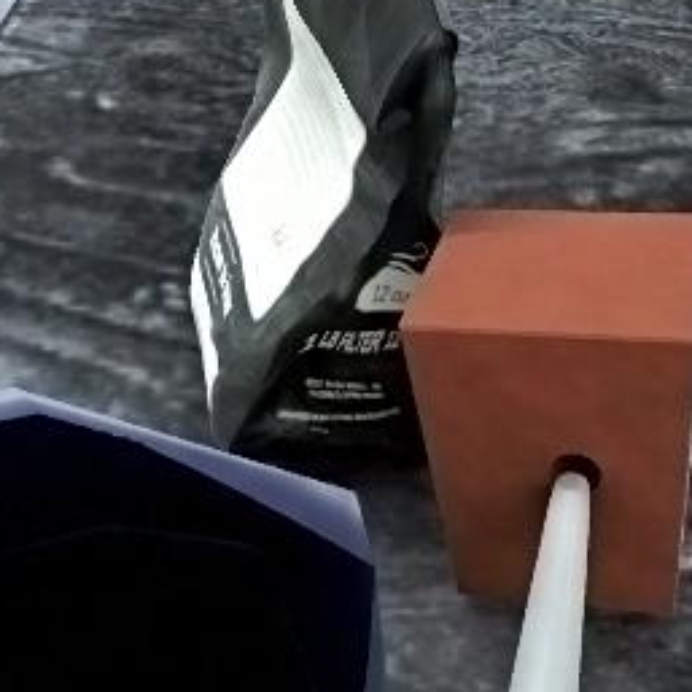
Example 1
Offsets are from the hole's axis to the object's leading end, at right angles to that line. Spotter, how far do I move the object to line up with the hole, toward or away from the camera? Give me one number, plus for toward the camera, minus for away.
+1.8 mm

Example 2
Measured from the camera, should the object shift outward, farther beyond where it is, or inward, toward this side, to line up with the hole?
Inward

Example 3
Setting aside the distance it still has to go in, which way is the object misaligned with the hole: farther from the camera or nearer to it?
Farther

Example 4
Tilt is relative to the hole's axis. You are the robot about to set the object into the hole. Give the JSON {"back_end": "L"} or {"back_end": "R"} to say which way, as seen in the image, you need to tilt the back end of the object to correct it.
{"back_end": "L"}

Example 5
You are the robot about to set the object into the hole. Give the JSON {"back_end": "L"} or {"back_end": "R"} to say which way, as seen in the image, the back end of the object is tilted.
{"back_end": "R"}

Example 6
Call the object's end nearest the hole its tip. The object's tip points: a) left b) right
a
